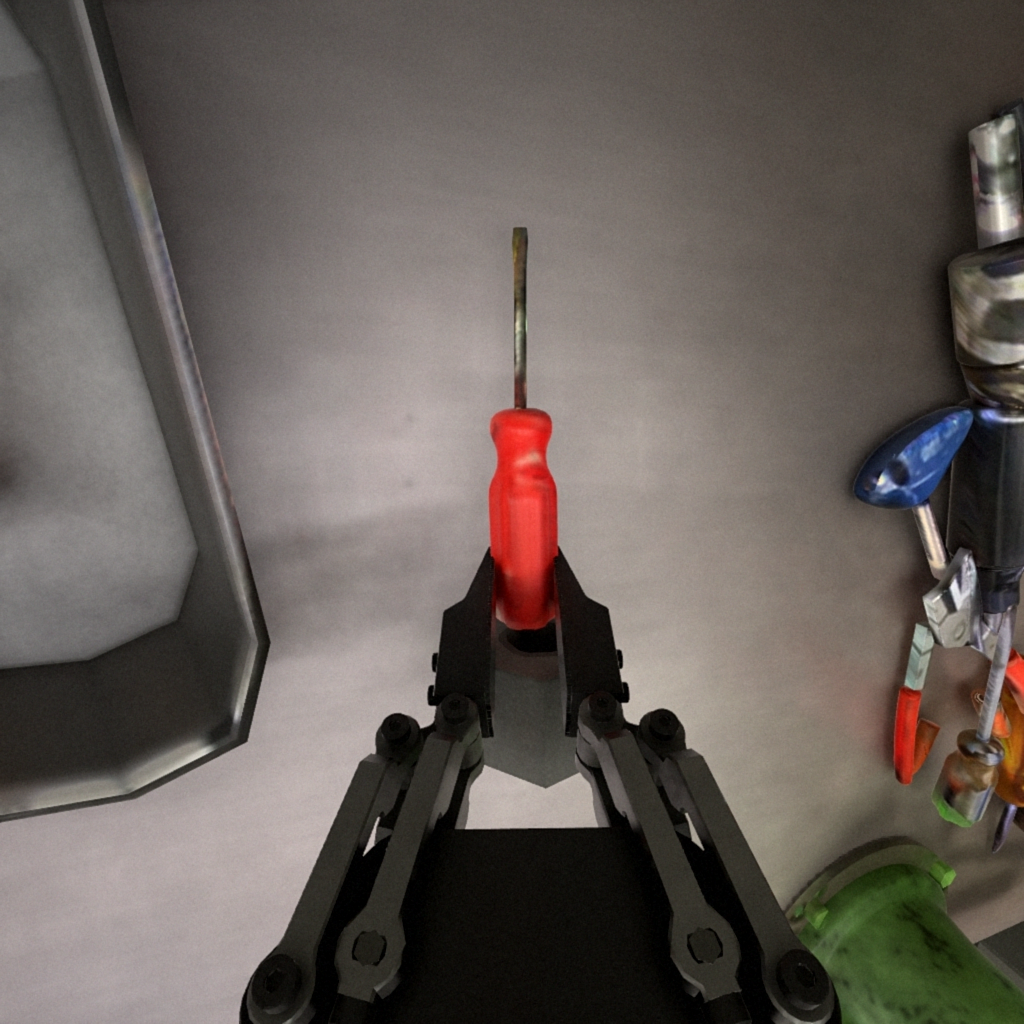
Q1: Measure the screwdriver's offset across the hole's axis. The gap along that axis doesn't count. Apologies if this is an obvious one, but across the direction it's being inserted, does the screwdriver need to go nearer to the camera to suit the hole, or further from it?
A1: further
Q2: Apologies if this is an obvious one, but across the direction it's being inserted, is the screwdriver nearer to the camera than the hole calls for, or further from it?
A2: nearer
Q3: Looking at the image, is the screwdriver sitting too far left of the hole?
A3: Yes
